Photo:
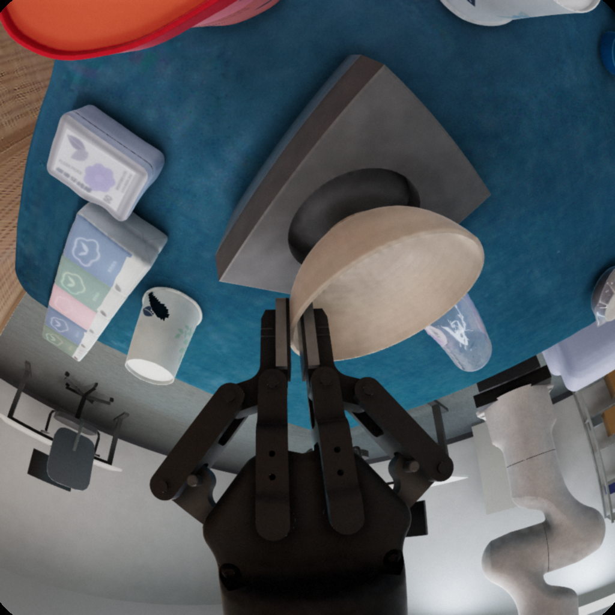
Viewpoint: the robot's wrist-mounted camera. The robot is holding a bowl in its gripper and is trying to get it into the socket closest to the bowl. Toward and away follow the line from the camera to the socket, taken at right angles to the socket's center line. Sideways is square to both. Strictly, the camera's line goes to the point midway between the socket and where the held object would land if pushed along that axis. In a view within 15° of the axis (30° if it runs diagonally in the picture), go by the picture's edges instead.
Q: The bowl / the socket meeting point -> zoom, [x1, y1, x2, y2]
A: [270, 140, 490, 360]
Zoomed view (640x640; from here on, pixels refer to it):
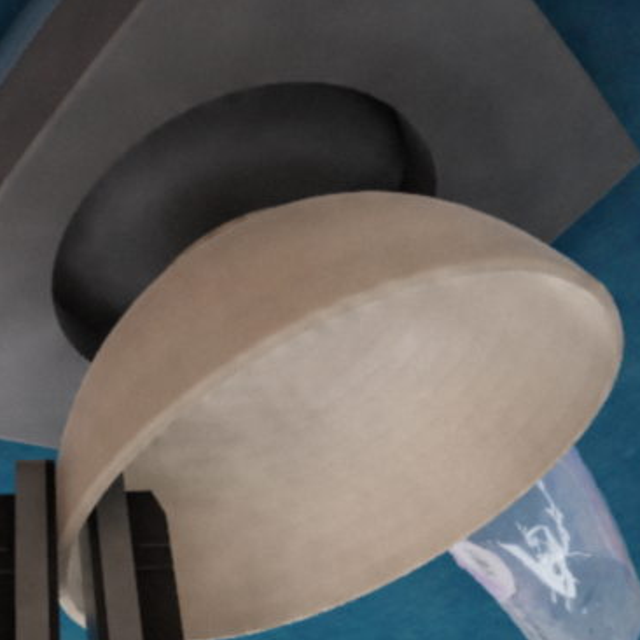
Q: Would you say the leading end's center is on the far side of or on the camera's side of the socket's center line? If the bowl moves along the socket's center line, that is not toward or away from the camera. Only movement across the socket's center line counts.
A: far side
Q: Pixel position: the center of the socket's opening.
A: (256, 252)
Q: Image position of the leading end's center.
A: (260, 300)
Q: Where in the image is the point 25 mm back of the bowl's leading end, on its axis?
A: (309, 384)
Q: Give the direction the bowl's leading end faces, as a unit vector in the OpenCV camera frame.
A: [-0.30, -0.81, 0.50]
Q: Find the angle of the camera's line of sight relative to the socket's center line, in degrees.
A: 50
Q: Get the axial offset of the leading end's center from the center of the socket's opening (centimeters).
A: 0.10
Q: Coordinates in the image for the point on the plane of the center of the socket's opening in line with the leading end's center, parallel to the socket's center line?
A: (258, 296)
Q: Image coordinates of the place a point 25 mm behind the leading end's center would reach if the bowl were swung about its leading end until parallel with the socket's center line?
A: (307, 385)
